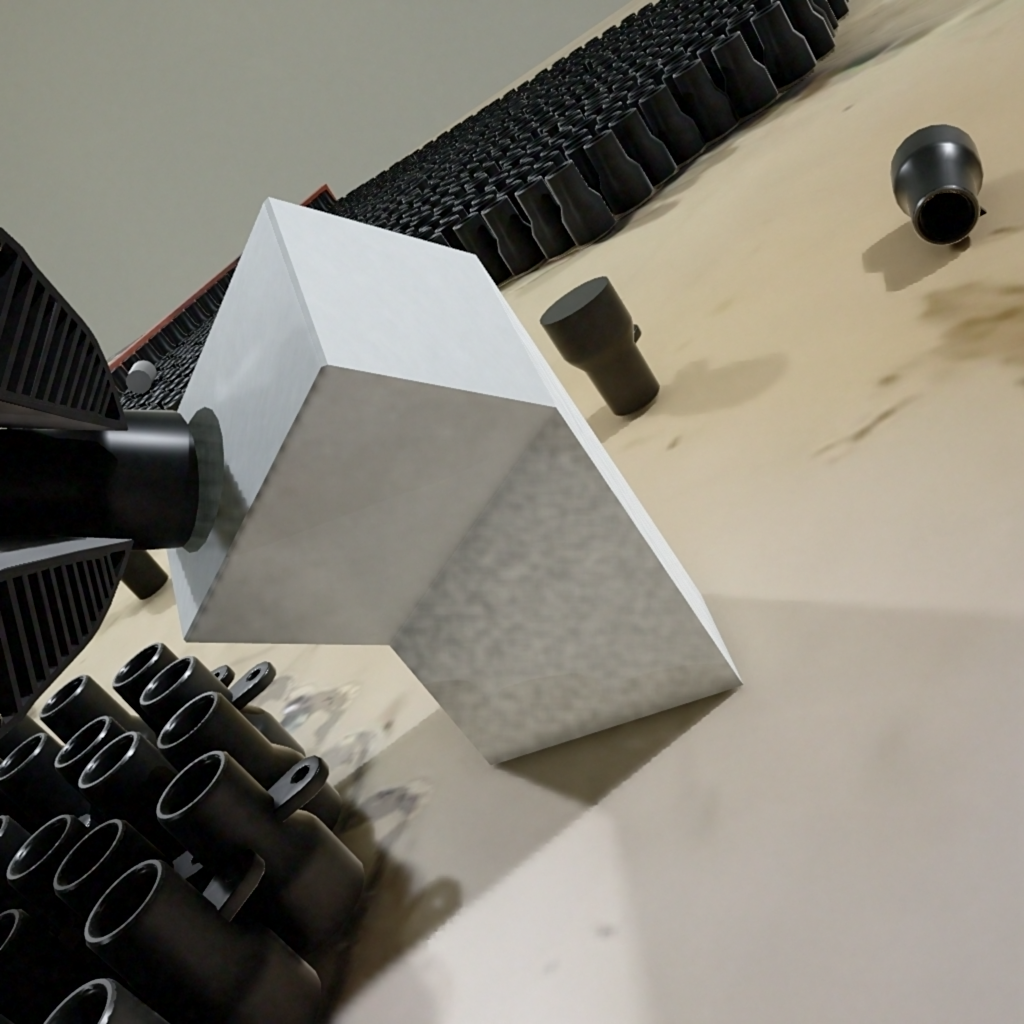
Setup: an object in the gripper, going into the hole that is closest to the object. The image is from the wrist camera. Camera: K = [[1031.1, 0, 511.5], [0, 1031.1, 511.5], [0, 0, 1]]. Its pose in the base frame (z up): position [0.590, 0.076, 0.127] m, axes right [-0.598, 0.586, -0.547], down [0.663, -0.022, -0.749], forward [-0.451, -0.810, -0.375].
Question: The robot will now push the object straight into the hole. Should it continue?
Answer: No. Swing the object's tail end 7 deg toward the top of the picture, pivoting on its leading end. Move the object 6 mm to the near side. Then slide it straight in.
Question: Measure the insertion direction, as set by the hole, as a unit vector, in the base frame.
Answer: [-0.69, 0.00, -0.73]
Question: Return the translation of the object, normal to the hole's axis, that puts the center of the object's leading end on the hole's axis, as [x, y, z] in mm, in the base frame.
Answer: [0.0, 5.6, 0.0]
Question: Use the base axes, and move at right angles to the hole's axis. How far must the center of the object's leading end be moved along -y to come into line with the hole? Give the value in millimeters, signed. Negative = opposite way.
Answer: -6
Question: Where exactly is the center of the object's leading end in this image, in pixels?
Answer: (174, 479)
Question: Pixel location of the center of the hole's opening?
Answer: (197, 479)
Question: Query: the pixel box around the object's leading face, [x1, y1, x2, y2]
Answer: [152, 411, 198, 548]
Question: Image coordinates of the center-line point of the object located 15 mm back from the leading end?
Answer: (92, 481)
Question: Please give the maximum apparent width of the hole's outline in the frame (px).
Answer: 145
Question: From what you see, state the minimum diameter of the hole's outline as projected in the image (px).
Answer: 48
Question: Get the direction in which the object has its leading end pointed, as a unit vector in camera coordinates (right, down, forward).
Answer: [0.80, -0.04, 0.60]
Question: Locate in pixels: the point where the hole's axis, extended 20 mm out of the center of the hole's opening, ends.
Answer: (85, 467)
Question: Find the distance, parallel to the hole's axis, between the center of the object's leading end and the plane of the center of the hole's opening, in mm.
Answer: 2 mm
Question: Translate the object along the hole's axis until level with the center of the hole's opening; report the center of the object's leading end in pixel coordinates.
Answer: (187, 481)
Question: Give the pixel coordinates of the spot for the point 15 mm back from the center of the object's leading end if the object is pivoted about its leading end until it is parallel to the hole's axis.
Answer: (92, 471)
